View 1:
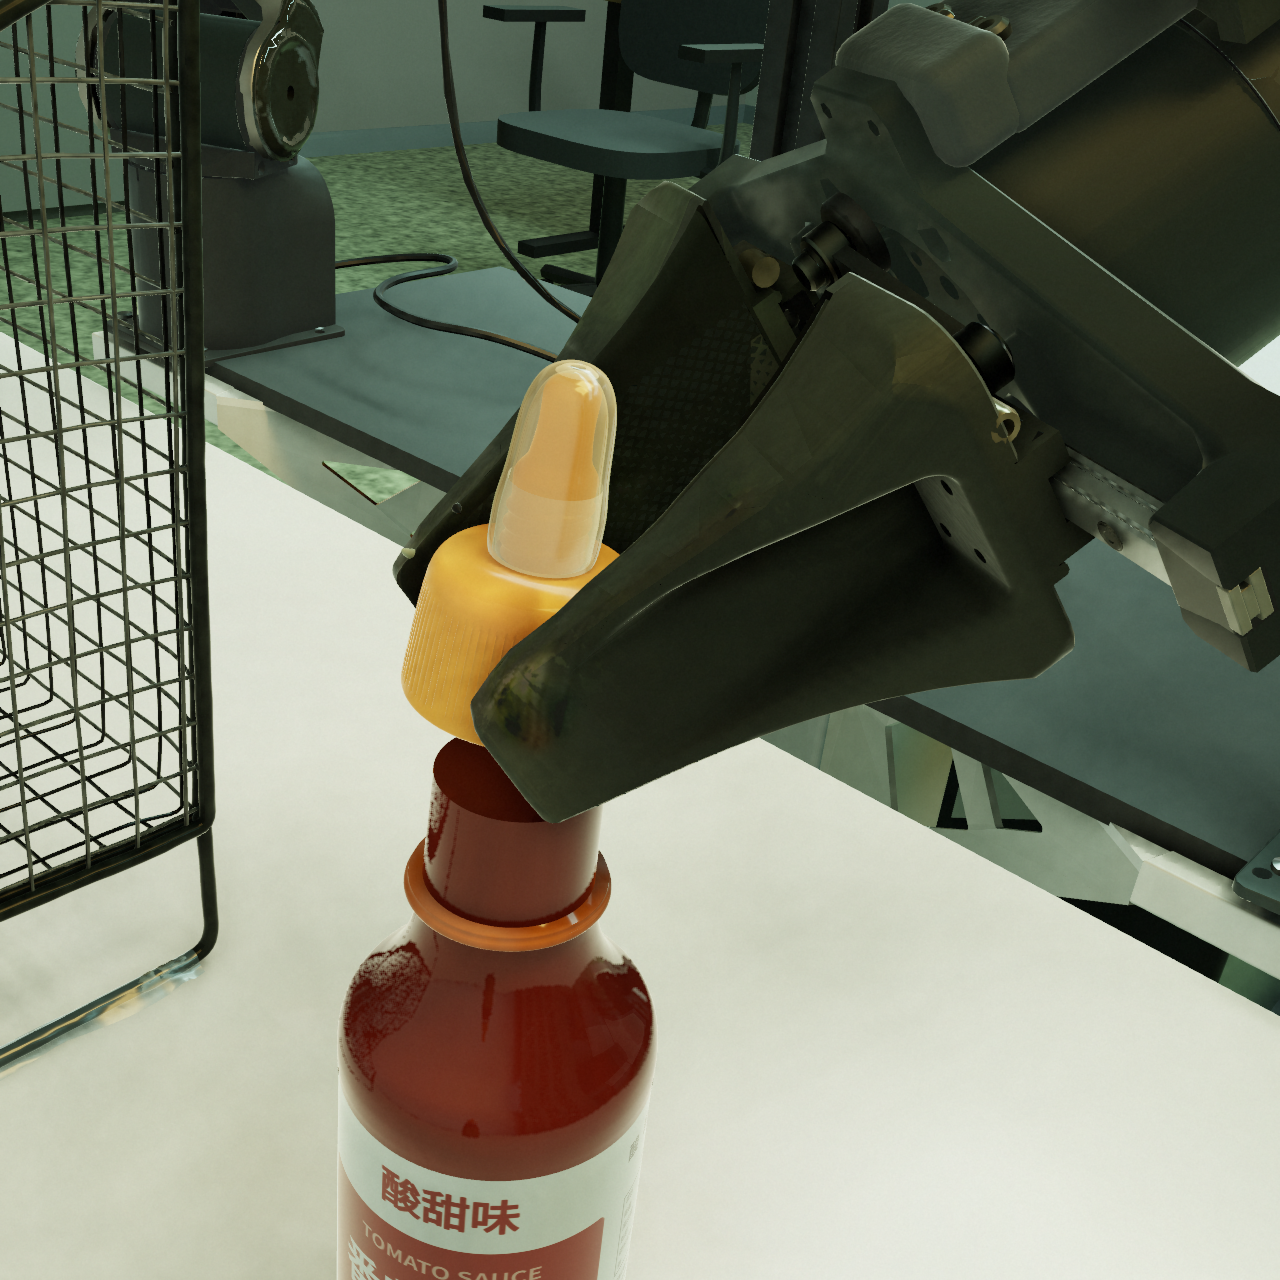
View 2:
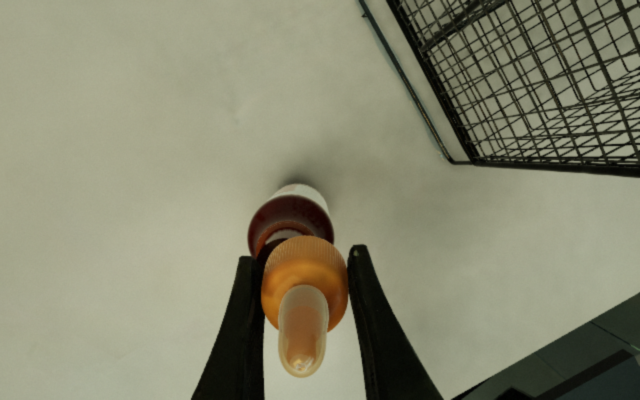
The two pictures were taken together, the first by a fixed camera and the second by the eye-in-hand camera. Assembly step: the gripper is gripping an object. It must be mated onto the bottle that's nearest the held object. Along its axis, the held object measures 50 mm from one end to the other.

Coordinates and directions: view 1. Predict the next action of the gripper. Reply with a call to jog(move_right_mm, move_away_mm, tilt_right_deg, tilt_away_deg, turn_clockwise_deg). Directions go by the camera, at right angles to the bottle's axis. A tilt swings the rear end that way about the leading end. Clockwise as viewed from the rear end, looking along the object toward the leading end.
jog(1.7, -8.9, -6, -2, 0)
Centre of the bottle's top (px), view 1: [520, 770]
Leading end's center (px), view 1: [513, 695]
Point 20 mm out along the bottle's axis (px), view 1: [529, 647]
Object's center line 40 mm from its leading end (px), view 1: [564, 435]
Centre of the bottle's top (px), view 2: [284, 266]
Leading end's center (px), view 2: [305, 273]
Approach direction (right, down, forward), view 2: [-0.02, -0.12, 0.99]
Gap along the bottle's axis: 6.9 mm
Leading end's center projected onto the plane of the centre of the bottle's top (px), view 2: [306, 267]
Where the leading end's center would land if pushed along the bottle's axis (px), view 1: [510, 735]
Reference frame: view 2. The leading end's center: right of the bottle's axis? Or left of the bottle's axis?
Right
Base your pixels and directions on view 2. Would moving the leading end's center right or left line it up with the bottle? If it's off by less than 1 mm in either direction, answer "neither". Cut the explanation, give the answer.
Left
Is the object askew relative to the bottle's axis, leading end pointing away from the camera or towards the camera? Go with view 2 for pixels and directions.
Towards
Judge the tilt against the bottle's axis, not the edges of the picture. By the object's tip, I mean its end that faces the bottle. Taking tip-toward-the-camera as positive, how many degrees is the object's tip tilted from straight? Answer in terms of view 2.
7 degrees
